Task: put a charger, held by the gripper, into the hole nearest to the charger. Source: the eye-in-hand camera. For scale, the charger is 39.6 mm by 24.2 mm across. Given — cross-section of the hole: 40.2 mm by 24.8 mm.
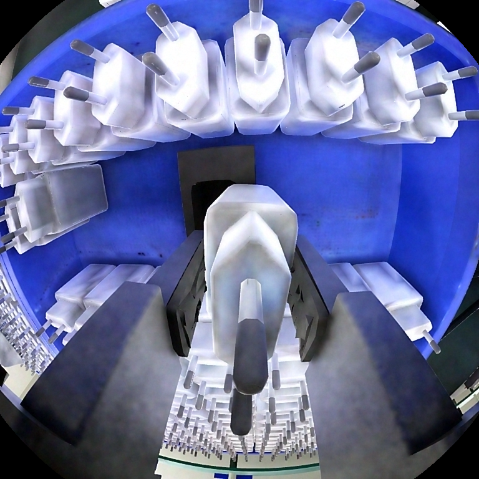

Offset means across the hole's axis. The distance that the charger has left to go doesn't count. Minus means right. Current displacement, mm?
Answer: -16.7 mm
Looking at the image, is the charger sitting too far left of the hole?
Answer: No
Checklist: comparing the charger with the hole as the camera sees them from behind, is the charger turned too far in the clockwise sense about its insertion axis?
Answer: Yes
